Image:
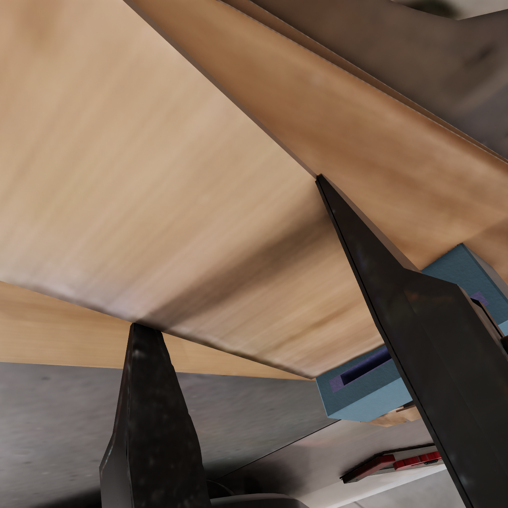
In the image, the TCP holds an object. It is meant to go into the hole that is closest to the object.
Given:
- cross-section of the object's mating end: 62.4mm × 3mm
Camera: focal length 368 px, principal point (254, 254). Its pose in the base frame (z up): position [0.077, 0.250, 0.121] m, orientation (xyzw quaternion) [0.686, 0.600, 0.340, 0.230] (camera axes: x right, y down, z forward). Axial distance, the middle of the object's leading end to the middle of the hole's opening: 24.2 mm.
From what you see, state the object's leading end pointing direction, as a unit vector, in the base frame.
[0.77, 0.64, 0.00]

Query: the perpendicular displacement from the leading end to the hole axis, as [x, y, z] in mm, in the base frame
[1.6, -1.5, -5.1]

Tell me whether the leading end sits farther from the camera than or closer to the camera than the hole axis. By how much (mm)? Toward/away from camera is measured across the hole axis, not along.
5.2 mm closer

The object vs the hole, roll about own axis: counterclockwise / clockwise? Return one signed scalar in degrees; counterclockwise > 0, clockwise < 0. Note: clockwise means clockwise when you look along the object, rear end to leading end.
-2.6

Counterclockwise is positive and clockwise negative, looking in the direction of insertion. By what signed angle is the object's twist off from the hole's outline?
-2.6°

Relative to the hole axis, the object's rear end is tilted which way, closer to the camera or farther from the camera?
closer
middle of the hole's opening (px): (398, 347)
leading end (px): (375, 345)
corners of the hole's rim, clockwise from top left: (340, 375), (463, 301), (470, 312), (344, 385)
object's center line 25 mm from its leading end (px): (341, 326)
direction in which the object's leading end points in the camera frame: [0.67, 0.40, 0.63]
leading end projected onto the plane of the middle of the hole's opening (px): (408, 355)
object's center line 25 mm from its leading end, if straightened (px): (334, 331)
